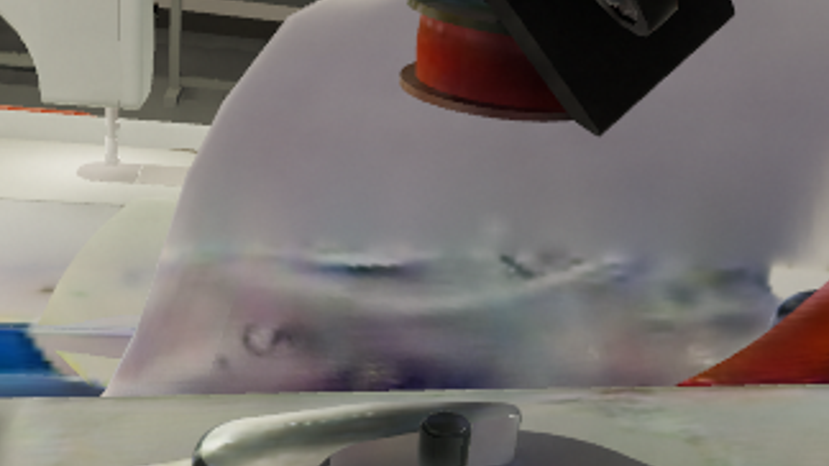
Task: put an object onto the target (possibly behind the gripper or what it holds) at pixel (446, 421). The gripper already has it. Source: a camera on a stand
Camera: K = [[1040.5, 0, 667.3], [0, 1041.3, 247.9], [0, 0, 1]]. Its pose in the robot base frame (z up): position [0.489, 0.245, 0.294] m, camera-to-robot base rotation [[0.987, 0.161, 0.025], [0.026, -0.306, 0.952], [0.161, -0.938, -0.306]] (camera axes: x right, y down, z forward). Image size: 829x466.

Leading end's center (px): (503, 92)
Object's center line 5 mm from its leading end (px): (507, 45)
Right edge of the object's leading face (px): (603, 103)
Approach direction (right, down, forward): [-0.16, 0.94, 0.31]
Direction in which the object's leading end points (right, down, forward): [-0.15, 0.91, 0.38]
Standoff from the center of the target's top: 34.9 mm
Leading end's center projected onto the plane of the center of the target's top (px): (469, 388)
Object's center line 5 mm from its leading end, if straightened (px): (508, 44)
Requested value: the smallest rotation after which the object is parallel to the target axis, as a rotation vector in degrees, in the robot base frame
[-5, 0, 0]
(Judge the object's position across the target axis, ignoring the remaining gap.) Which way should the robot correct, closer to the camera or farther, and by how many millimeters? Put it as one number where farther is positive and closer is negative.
-8.4 mm
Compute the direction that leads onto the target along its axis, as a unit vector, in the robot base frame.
[0.00, 0.00, -1.00]
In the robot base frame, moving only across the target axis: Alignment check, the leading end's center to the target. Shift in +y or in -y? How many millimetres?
-y, 8.7 mm
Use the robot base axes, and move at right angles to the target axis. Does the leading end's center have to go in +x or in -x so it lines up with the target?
-x
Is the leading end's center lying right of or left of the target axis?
Right
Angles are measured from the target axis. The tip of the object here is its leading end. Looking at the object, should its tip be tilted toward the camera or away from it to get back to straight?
toward
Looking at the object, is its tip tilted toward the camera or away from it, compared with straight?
away
